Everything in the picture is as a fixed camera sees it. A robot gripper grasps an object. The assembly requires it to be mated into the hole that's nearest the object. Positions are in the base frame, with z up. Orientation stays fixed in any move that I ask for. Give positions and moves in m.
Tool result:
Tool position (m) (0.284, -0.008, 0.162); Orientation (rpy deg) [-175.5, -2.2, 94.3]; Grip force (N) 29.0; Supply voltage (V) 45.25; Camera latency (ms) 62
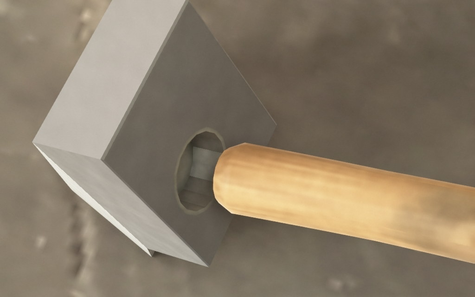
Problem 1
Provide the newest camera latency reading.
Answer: 62 ms
